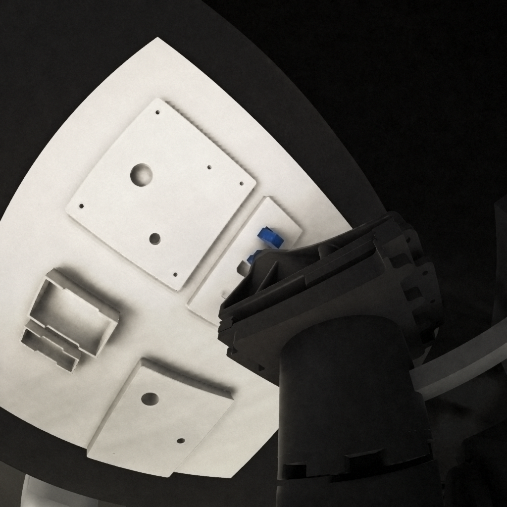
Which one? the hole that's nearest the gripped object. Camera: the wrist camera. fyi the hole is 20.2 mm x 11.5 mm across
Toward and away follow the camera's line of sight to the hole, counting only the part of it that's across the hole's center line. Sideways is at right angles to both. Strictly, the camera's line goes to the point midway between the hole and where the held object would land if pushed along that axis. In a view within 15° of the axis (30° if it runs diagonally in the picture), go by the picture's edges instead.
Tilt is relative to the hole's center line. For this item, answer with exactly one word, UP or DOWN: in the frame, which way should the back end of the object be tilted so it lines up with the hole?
DOWN

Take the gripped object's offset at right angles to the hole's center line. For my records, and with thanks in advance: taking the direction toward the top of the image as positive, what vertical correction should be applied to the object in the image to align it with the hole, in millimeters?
-9 mm

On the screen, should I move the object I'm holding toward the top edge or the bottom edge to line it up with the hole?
bottom

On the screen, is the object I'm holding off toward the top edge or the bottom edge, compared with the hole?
top

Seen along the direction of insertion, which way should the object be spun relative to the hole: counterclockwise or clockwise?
It should be spun counterclockwise.

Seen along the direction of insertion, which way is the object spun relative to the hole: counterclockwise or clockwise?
It's spun clockwise.

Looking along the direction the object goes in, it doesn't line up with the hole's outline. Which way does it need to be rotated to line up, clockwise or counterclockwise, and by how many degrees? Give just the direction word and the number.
counterclockwise 9.5

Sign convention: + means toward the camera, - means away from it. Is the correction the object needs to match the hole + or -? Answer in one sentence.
The correction is +.

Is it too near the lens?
No

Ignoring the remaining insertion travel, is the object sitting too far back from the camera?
Yes.
